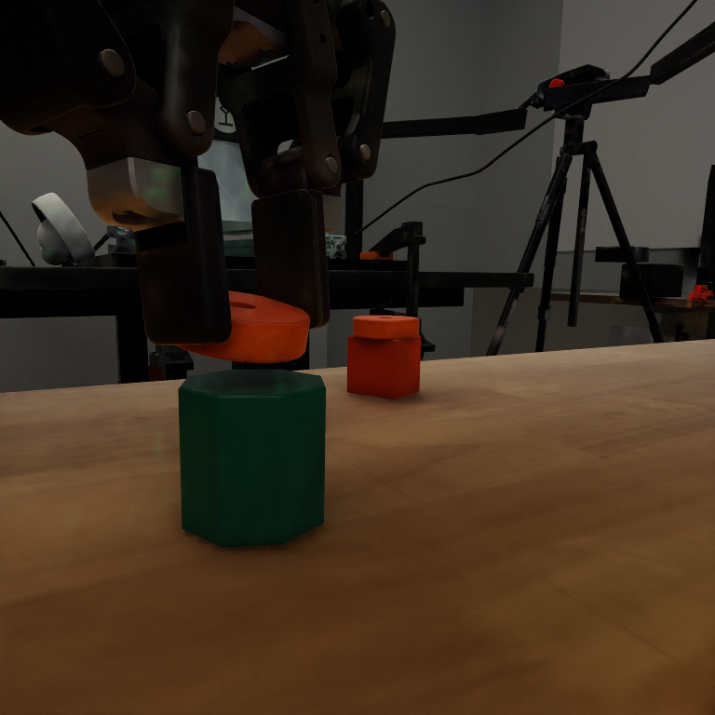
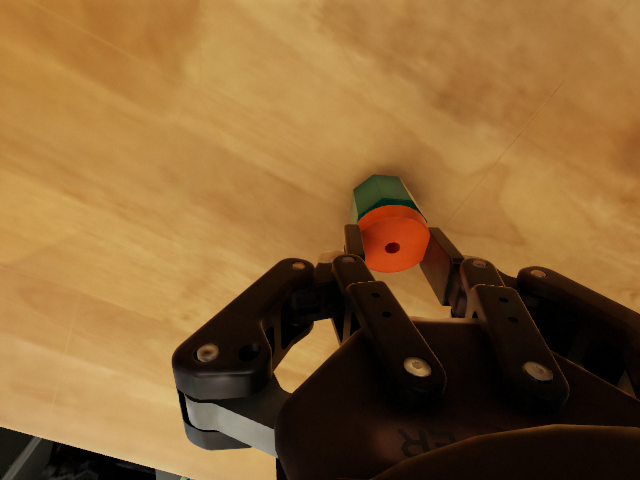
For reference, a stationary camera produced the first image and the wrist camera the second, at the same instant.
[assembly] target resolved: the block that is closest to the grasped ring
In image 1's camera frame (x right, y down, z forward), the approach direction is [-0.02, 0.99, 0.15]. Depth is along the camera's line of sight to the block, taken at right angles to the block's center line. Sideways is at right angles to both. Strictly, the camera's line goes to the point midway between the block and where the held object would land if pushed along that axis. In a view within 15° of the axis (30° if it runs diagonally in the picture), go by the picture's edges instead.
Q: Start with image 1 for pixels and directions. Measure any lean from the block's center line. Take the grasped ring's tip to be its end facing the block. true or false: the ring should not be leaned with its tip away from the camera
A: true
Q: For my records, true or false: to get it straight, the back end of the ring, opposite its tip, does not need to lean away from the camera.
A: False
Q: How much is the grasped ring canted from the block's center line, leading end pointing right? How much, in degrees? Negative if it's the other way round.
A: -8.1
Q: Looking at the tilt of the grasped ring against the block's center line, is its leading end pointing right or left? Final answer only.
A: Left
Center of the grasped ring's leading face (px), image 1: (235, 341)
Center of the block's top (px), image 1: (253, 380)
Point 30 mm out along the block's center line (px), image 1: (253, 267)
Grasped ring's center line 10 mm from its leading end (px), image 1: (240, 304)
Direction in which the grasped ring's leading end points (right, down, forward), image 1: [-0.19, 0.95, 0.26]
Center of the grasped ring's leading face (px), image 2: (389, 234)
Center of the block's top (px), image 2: (389, 231)
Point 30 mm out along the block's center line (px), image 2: (400, 262)
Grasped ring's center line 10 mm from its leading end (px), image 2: (392, 247)
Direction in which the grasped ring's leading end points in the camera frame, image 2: [0.02, -0.66, 0.75]
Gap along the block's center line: 10.4 mm
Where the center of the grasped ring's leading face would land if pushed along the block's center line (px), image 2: (386, 224)
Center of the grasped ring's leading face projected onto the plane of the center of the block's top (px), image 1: (236, 380)
